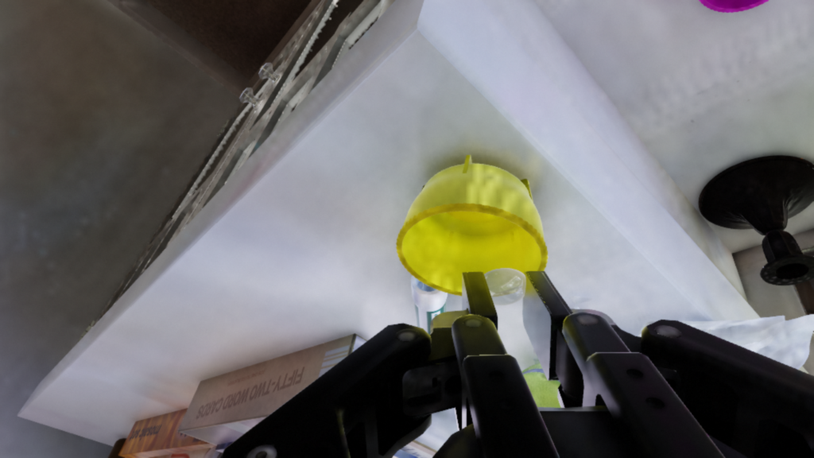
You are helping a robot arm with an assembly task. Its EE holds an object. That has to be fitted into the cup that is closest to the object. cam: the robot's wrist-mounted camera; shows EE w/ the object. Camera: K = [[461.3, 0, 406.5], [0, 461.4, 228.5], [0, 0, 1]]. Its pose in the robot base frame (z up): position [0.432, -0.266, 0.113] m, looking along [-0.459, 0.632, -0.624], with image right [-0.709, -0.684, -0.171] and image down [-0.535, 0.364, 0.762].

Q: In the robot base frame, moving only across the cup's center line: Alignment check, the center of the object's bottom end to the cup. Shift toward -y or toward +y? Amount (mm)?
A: +y, 11.1 mm

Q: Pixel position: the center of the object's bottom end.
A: [501, 280]

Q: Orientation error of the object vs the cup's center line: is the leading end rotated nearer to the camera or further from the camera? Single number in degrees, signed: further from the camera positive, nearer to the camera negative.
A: +1

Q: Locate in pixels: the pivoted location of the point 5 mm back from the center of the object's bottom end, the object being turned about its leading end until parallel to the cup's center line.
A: [500, 292]

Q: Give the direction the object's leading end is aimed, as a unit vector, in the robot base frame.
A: [0.10, 0.13, -0.99]

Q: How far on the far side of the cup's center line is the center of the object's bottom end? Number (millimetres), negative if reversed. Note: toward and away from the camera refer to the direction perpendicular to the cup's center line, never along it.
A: -2.6

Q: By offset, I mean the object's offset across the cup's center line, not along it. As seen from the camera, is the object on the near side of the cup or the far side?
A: near

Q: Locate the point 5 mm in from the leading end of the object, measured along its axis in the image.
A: [503, 292]

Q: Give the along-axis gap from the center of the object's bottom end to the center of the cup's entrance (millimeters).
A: 11.0 mm

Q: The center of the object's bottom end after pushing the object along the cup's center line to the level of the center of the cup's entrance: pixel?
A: [502, 257]

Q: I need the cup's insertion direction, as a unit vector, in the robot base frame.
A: [0.00, 0.00, -1.00]

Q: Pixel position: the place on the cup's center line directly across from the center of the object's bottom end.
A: [467, 281]

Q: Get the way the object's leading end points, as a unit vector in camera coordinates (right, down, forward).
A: [0.00, -0.76, 0.65]

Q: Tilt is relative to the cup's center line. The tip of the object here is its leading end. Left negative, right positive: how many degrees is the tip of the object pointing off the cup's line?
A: -10°

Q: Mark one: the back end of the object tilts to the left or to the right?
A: right
